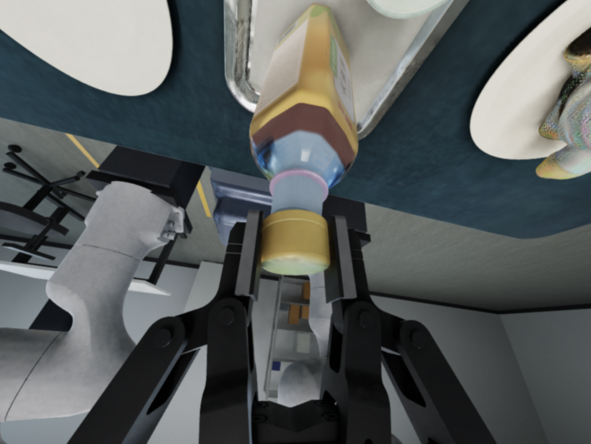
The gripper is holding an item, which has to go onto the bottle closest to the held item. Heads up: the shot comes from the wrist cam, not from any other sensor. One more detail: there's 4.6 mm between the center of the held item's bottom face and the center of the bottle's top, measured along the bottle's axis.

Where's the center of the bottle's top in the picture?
(295,221)
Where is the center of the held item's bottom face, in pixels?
(295,226)
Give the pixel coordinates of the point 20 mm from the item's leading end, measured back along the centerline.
(294,265)
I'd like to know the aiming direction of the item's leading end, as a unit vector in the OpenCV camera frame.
[0.00, -0.87, 0.48]
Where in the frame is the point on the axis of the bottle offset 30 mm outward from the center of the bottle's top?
(288,278)
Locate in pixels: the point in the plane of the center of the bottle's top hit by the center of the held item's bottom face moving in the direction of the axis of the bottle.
(296,218)
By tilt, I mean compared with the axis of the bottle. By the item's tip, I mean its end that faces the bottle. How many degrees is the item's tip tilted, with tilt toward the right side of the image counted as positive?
-6°
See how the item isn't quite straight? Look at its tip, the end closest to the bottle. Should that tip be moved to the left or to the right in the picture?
Right
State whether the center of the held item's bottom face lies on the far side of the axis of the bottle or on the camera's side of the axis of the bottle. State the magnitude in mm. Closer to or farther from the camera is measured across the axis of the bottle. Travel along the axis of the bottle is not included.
Camera's side, 3 mm
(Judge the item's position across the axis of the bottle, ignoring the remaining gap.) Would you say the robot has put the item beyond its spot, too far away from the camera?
No
